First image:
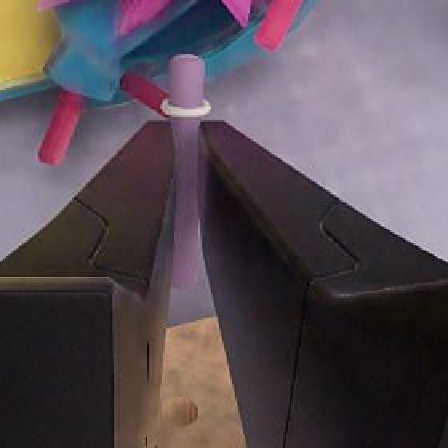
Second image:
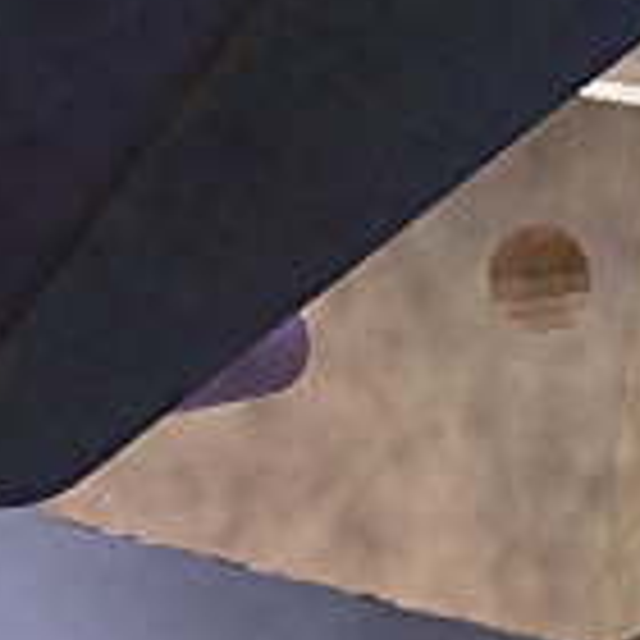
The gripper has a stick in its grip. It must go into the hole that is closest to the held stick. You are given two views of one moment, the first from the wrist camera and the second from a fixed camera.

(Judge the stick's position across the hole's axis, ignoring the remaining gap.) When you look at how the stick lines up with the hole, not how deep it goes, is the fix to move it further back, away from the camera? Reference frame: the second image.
No
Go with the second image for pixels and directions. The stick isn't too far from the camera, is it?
Yes, it is.
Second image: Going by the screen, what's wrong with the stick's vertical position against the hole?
It's low
